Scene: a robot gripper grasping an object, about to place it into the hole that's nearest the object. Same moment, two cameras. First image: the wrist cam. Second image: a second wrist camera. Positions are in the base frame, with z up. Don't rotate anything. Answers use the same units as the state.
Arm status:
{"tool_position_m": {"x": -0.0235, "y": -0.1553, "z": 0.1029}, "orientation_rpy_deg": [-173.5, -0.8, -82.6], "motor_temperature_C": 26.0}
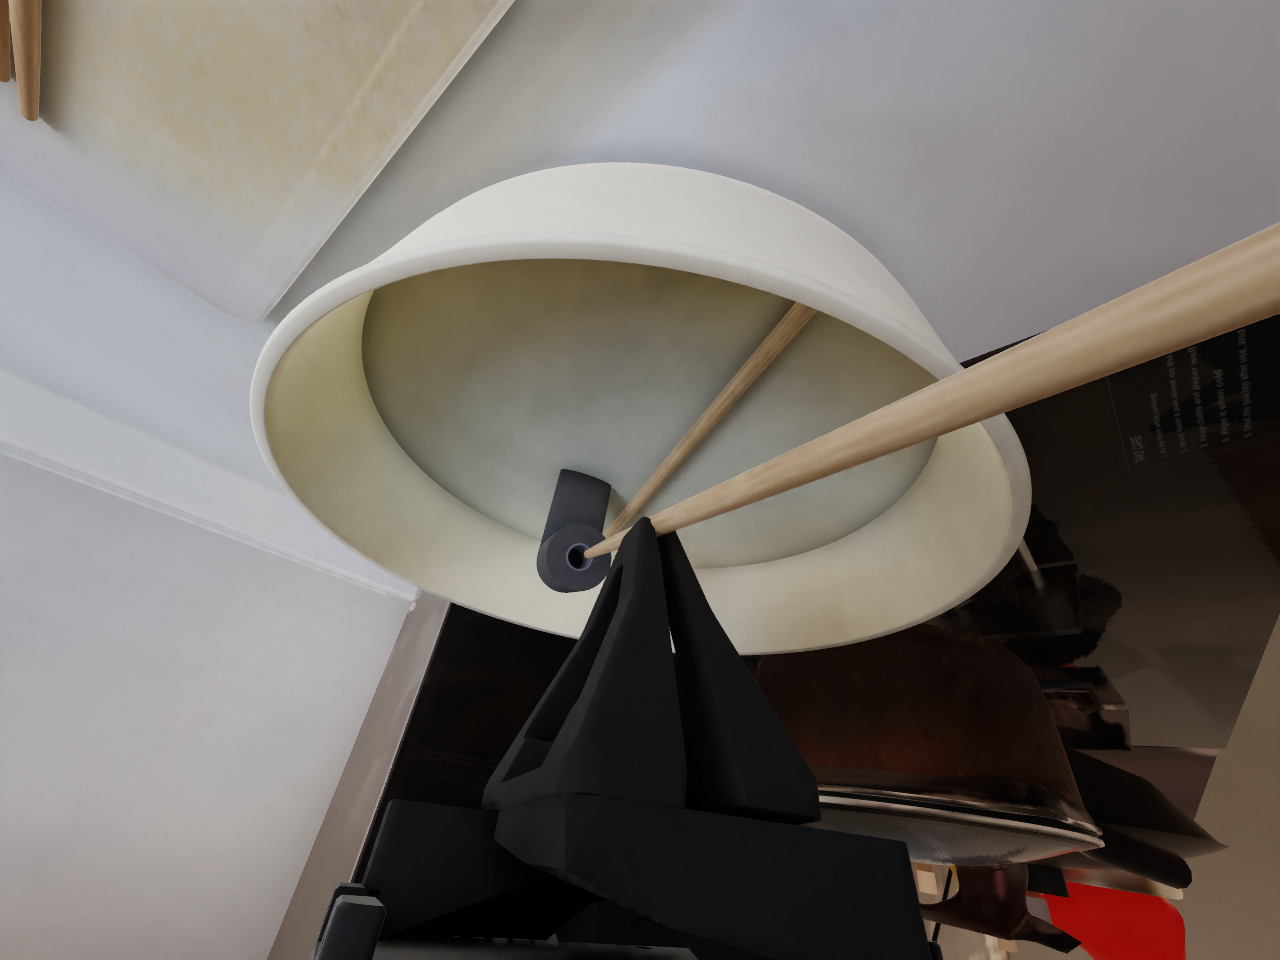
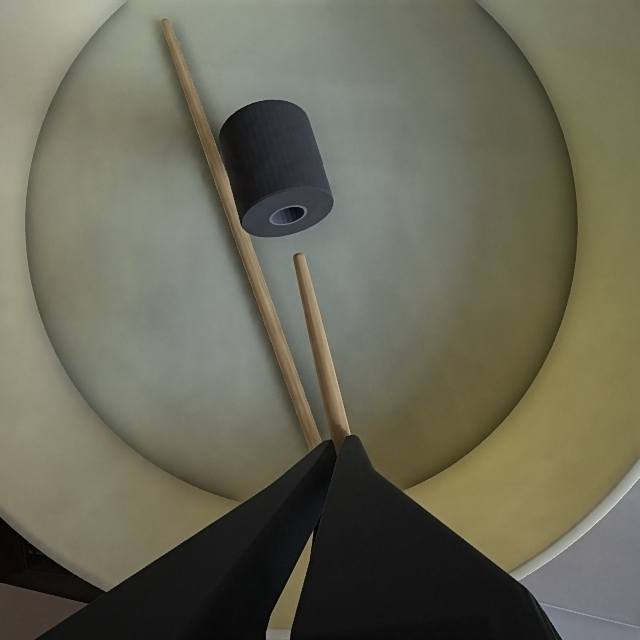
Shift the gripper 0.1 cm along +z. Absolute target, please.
{"x": -0.0235, "y": -0.1553, "z": 0.1039}
